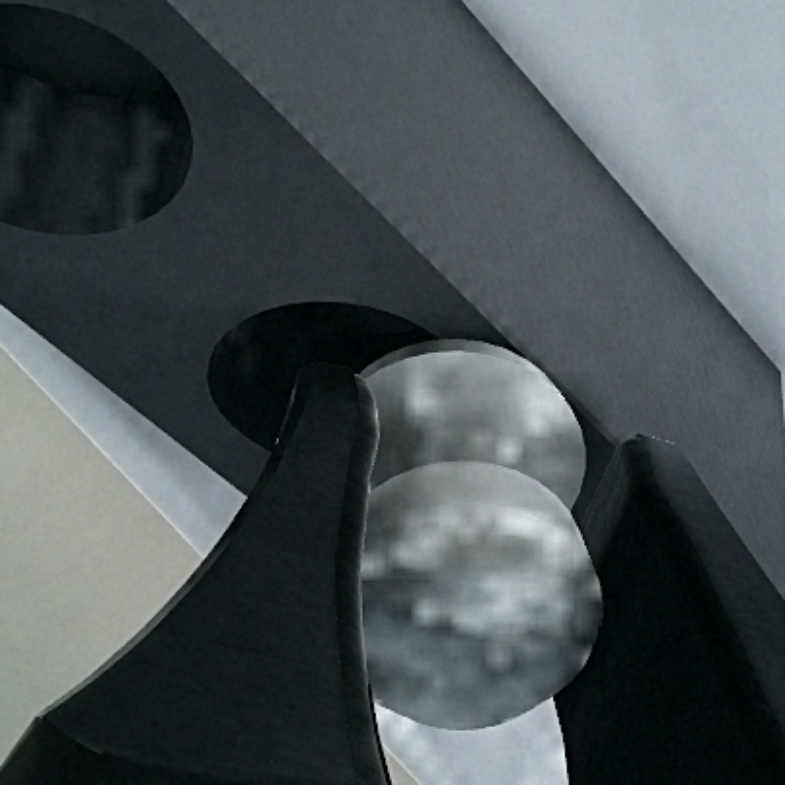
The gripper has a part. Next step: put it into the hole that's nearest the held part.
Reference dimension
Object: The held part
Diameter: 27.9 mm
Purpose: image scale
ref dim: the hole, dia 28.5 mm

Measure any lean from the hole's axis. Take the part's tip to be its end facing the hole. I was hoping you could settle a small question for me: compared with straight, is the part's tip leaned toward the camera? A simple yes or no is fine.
No

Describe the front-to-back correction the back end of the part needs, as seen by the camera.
Leaning away from the camera

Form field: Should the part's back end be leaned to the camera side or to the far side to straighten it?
The back end should be leaned 19° to the far side.

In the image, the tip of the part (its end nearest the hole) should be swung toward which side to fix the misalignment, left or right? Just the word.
right

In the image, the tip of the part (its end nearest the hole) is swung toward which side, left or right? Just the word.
left

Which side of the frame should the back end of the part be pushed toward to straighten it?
Left

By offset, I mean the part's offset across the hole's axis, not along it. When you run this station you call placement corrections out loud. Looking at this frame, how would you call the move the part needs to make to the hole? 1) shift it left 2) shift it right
1

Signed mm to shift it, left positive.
12.2 mm

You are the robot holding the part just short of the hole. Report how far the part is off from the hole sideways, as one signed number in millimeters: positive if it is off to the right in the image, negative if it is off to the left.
+12.2 mm
